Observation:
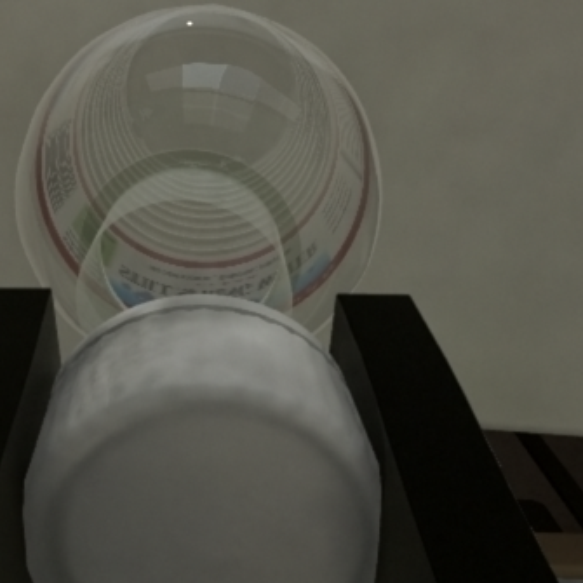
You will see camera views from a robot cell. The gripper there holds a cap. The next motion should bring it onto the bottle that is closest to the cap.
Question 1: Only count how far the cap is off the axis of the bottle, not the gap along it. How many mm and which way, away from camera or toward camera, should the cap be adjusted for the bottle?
5.7 mm toward the camera.
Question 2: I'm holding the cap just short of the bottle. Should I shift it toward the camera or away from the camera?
I should shift it toward the camera.
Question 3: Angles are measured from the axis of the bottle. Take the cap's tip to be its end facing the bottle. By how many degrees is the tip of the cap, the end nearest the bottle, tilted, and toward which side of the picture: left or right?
3° to the left
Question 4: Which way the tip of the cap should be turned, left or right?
It should be turned to the right.
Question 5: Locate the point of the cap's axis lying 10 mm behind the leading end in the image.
(200,503)
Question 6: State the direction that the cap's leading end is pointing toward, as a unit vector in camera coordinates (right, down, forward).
[0.02, -0.31, 0.95]
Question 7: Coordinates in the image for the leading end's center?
(198,429)
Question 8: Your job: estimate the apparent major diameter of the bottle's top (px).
226
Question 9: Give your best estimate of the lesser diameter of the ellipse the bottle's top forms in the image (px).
210
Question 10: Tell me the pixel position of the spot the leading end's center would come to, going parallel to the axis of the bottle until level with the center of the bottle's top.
(205,302)
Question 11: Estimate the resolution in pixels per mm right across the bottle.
7.6
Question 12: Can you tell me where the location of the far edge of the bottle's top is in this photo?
(180,361)
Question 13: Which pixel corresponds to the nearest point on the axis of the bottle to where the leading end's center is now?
(174,373)
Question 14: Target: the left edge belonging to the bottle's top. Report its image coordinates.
(76,250)
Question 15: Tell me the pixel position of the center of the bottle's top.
(188,261)
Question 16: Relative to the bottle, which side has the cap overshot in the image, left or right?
Right
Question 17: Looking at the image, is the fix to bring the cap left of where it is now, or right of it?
The fix is to bring it left.
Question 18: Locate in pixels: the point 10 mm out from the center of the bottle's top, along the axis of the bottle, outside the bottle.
(184,291)
